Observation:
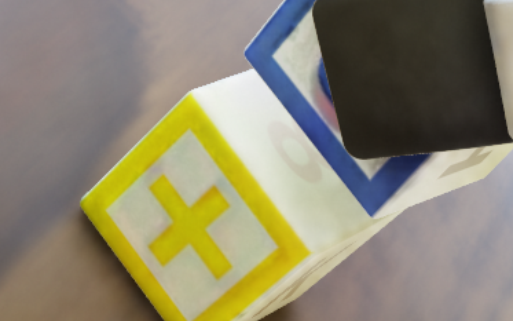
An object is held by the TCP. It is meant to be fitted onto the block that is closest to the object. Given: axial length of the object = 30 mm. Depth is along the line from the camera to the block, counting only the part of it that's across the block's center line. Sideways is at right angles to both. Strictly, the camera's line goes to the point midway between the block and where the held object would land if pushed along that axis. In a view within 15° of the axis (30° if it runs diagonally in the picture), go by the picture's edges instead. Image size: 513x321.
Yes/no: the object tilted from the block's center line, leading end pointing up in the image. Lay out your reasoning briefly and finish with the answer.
Leading end at [365, 119]
10 mm back along its center line: [406, 72]
If it were straight, that would be at [411, 77]
The difference has a component of 7.0 px up in the image
At about 7.32 px/mm, that's 7.0 / 7.32 = 1.0 mm
Its tail end leans asin(1.0 / 10) = 6° that way, so its leading end points down in the image
=> No
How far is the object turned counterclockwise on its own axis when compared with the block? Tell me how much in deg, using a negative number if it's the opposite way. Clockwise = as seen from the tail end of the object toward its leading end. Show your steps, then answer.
Across its leading end, its midline runs from [301, 39] to [430, 201]
Matched to the block, that would run from [294, 41] to [436, 198]
So it's rolled about 6° clockwise
=> -6
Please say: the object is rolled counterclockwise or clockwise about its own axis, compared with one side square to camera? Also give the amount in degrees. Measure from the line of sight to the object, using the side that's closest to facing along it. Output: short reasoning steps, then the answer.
Across its leading end, its midline runs from [301, 39] to [430, 201]
Square to the camera, that would run from [284, 47] to [445, 191]
So it's rolled about 18° clockwise
=> Clockwise, 18°
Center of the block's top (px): [308, 146]
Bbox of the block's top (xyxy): [189, 45, 417, 258]
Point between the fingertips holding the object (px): [396, 41]
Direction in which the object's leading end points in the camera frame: [-0.56, 0.61, 0.56]
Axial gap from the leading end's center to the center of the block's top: 10.4 mm
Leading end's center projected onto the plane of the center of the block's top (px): [319, 160]
